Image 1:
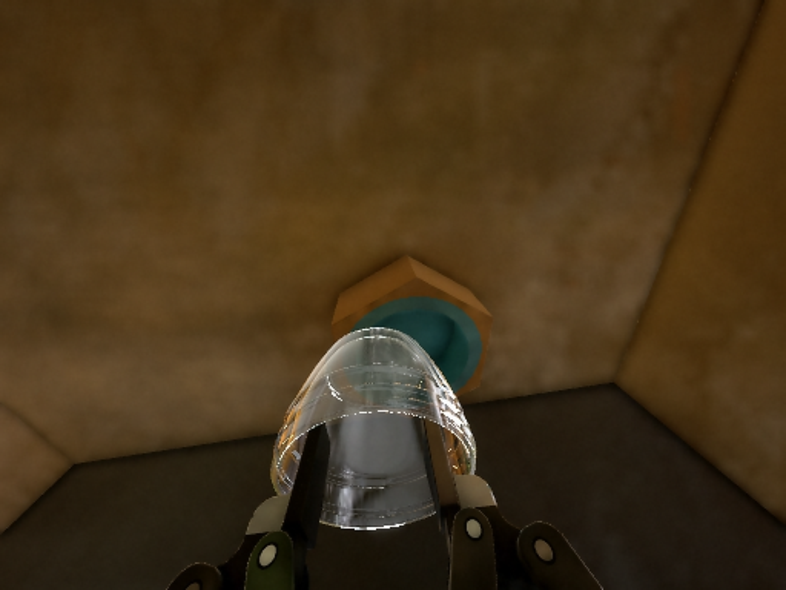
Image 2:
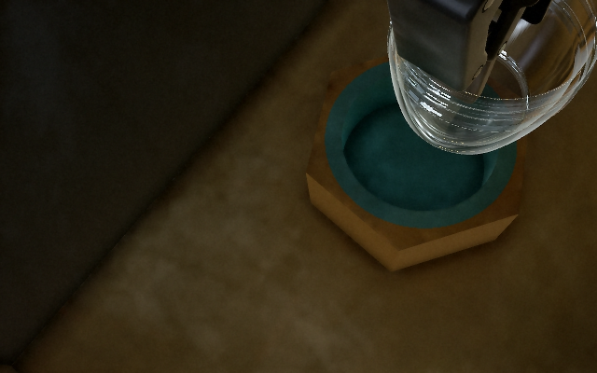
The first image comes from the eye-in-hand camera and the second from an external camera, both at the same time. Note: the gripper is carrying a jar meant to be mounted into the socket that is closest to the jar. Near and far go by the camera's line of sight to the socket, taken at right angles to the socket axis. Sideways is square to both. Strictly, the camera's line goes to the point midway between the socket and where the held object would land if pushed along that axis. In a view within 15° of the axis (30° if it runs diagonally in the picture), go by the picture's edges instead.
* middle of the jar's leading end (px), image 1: x=377, y=368
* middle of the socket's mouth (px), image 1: x=413, y=359
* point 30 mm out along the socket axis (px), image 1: x=421, y=392
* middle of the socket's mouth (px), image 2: x=419, y=137
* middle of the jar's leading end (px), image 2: x=462, y=99
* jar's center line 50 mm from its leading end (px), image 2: x=488, y=37
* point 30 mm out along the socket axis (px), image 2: x=427, y=109
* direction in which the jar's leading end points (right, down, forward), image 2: [0.05, 0.38, 0.92]
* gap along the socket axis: 12 mm
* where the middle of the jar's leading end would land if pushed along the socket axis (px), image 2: x=457, y=110
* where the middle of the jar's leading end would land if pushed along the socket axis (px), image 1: x=376, y=355
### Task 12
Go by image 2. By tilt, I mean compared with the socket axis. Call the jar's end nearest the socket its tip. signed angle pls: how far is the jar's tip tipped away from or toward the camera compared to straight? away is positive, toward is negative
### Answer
-1.7°
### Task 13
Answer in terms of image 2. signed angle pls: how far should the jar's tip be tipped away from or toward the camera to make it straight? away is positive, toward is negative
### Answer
+1.7°
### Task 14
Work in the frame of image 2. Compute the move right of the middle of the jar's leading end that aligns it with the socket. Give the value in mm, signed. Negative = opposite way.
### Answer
-14
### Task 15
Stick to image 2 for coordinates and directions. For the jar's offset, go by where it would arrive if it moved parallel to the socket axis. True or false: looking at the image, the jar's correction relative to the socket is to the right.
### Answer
False
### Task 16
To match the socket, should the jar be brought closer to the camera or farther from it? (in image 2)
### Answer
Closer
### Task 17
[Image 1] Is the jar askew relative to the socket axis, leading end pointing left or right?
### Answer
right
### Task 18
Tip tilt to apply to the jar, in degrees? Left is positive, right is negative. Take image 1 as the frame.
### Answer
+1.9°
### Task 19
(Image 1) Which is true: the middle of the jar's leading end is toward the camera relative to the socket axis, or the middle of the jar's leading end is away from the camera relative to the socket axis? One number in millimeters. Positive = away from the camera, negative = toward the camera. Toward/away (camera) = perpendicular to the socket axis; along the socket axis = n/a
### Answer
-8
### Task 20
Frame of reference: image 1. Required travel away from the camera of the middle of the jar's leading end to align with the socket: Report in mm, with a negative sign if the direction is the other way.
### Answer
8
